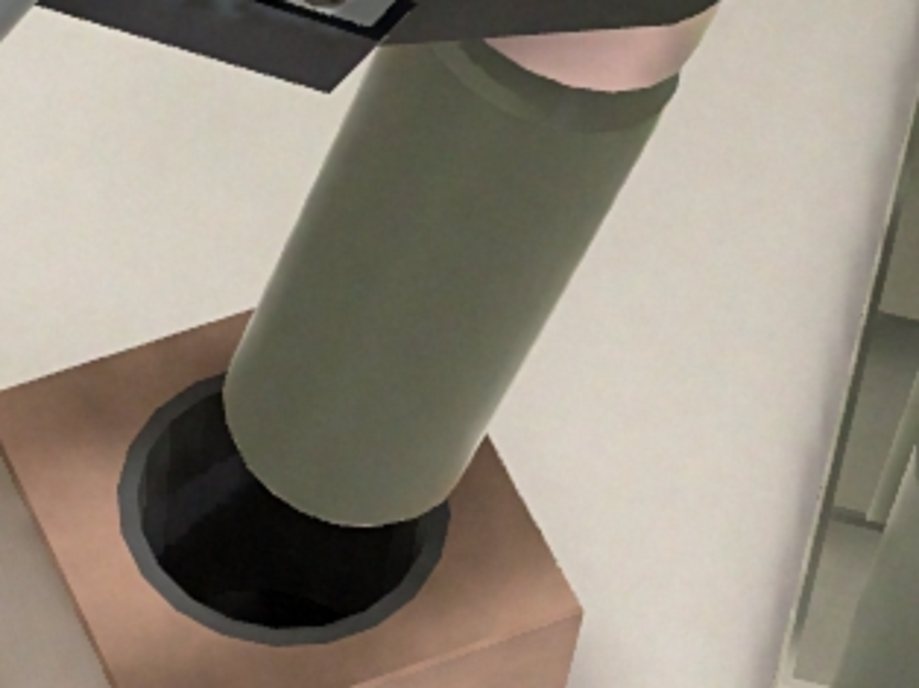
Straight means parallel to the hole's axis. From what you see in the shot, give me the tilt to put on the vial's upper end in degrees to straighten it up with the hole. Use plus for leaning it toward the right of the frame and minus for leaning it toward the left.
-13°

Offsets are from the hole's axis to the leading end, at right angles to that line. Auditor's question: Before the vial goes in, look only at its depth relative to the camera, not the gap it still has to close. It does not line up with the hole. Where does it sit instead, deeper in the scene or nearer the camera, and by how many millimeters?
Deeper in the scene, 1.4 mm

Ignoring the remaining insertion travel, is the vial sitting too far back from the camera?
Yes.

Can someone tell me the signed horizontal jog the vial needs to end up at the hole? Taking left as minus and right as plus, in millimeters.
-3.6 mm

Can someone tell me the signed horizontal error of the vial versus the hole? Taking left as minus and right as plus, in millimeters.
+3.6 mm

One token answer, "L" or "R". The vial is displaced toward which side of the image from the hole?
R

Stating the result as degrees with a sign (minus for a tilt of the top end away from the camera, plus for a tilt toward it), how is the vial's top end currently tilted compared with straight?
-8°
